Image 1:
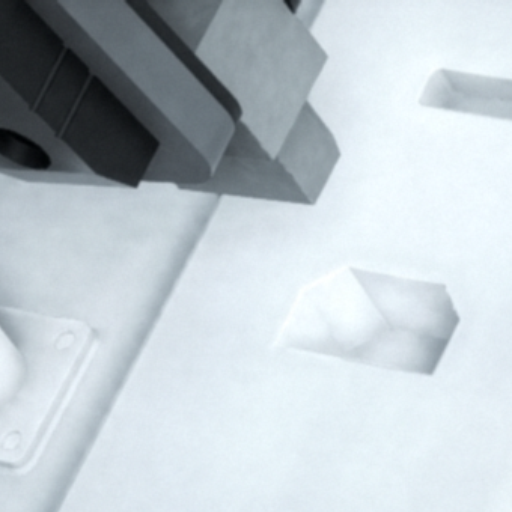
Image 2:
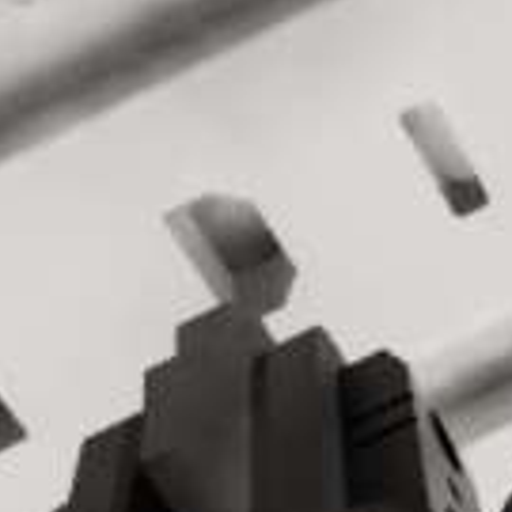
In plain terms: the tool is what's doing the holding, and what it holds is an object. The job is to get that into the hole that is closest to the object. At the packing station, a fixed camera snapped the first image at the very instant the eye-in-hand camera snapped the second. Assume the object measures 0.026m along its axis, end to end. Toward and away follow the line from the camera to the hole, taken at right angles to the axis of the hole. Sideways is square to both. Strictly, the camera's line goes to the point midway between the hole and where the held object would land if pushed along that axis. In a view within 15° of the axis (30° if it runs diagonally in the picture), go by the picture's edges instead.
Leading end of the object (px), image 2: (248, 368)
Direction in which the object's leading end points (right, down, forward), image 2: [-0.16, -0.38, 0.91]
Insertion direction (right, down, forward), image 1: [0.39, 0.54, 0.75]
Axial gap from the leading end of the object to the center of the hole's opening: 25 mm
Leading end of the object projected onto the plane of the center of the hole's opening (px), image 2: (236, 243)
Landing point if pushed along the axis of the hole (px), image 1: (363, 308)
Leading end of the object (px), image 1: (263, 163)
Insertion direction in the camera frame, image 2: [-0.19, -0.45, 0.87]
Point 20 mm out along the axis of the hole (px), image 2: (245, 355)

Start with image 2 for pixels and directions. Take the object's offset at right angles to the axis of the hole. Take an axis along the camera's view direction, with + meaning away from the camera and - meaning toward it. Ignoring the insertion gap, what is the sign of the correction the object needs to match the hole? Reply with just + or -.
+

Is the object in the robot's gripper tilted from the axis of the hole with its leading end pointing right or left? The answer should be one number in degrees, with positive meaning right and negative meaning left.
2

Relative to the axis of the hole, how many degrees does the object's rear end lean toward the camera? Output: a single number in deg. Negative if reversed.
5

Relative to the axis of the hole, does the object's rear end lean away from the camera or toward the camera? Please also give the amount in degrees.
Toward, 5°
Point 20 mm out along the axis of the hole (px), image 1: (292, 200)
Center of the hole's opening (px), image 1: (372, 317)
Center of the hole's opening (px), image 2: (235, 255)
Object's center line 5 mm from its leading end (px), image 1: (239, 131)

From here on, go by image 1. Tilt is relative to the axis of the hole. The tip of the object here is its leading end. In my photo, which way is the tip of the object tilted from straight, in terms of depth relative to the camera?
Toward the camera

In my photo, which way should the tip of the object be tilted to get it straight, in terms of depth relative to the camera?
Away from the camera
